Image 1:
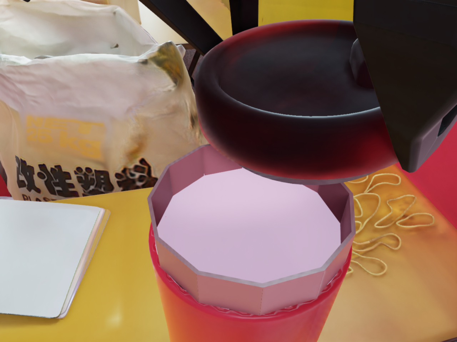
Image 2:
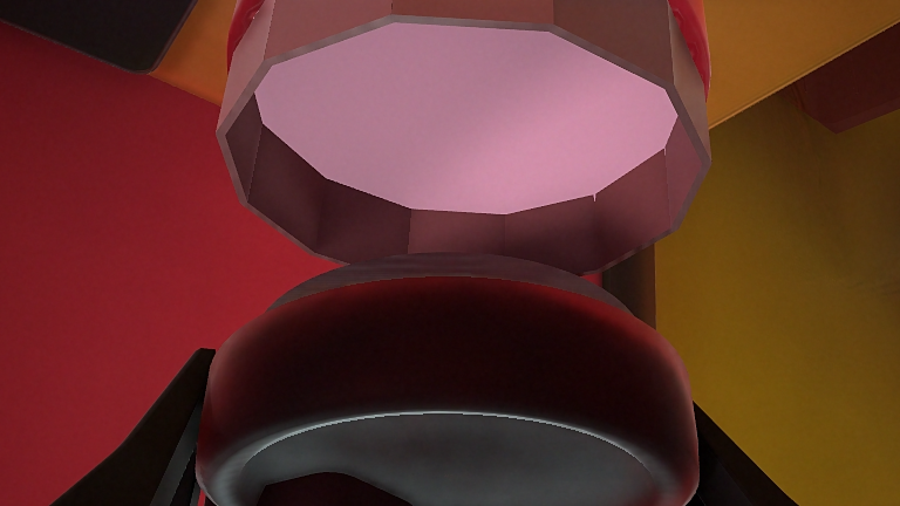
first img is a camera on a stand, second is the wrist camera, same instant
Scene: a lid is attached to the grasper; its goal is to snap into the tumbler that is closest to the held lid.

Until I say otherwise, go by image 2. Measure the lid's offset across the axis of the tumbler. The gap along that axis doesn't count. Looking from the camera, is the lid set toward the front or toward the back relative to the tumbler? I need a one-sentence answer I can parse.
It is set toward the back.
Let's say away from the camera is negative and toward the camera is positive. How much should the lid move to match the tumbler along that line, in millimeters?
+33 mm
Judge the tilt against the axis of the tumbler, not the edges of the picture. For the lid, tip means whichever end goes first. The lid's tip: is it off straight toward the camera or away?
Away, by 5°.
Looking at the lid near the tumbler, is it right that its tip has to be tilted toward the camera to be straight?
Yes
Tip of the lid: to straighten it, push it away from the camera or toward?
Toward
